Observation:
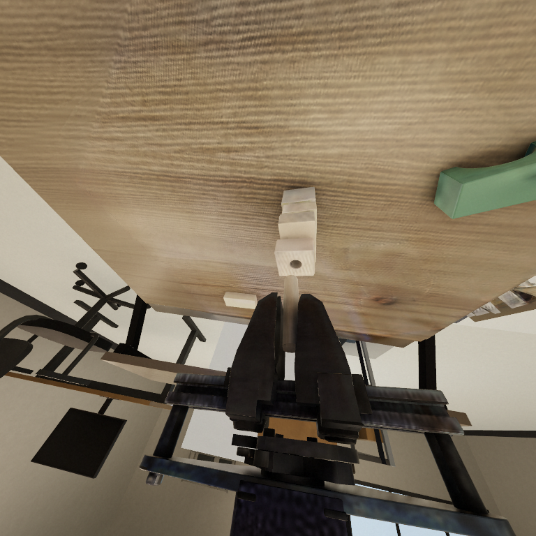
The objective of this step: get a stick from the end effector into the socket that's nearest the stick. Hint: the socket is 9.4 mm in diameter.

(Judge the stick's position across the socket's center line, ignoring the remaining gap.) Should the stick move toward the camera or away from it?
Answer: away

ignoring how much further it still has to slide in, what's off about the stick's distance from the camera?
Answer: it's too close

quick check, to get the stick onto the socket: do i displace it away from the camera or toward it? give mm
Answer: away from the camera, 9 mm

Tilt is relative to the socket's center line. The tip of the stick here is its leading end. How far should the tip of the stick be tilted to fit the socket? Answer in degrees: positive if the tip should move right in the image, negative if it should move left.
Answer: +2.7°

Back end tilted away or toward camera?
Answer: toward

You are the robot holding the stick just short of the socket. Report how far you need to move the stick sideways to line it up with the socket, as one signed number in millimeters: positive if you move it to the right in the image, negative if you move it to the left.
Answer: +3 mm
